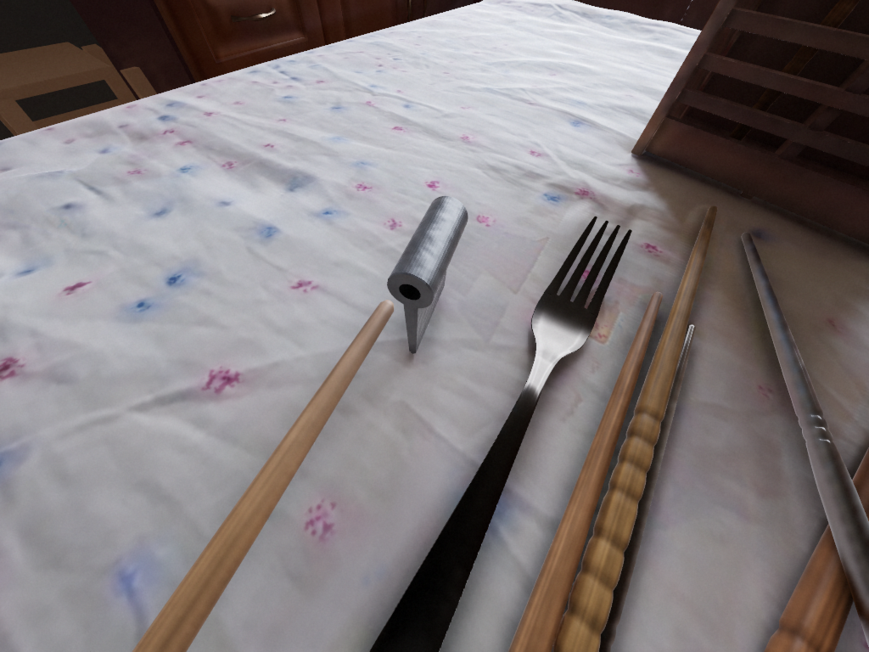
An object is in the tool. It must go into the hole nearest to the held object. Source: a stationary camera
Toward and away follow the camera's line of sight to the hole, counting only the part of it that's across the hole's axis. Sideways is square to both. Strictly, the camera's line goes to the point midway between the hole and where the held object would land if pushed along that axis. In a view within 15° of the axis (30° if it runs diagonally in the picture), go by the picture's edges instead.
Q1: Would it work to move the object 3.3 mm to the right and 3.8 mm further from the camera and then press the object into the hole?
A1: Not yet. Tilt the object's tail end 4.4° to the right, pivoting on its leading end. Then make that move, and guide it straight in.
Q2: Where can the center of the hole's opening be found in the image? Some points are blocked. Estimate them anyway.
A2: [409, 292]
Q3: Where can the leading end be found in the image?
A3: [389, 303]
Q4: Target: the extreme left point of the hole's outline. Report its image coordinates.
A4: [399, 286]
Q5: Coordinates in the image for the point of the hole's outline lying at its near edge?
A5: [413, 286]
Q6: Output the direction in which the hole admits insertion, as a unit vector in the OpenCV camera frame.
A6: [0.32, -0.79, 0.53]
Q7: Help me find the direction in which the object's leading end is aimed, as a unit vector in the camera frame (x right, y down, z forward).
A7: [0.39, -0.76, 0.52]
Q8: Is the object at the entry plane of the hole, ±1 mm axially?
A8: No
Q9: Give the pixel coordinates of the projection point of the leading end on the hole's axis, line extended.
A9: [397, 316]
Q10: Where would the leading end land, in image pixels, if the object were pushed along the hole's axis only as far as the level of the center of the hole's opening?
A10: [402, 278]
